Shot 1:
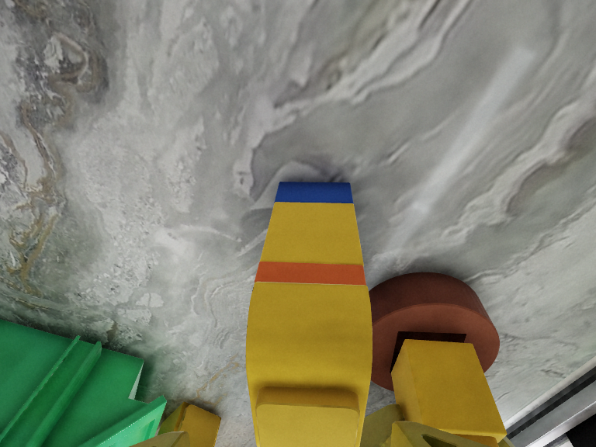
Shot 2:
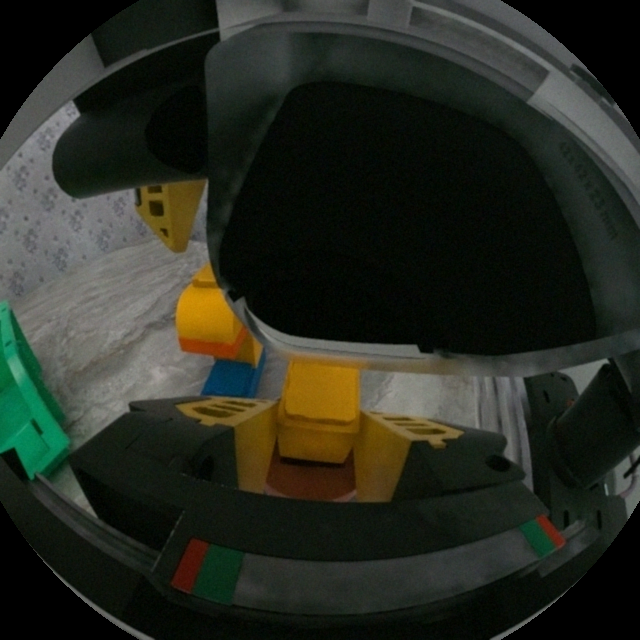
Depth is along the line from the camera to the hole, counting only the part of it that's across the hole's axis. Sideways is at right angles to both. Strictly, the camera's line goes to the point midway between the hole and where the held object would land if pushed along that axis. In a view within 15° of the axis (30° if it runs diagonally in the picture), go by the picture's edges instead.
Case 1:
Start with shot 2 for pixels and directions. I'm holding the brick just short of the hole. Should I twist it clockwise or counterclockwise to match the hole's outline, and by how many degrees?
Counterclockwise, 3 degrees.
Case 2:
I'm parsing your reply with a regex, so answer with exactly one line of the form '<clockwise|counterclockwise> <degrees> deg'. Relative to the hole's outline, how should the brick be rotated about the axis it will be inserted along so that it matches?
counterclockwise 3 deg
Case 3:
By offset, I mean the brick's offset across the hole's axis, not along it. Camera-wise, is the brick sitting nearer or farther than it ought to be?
farther
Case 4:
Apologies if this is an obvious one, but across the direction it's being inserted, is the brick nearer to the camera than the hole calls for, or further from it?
further
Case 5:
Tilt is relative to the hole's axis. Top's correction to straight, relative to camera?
7° away from the camera.
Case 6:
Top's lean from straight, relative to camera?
7° toward the camera.
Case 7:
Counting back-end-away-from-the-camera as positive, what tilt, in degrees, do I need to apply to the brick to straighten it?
7 degrees
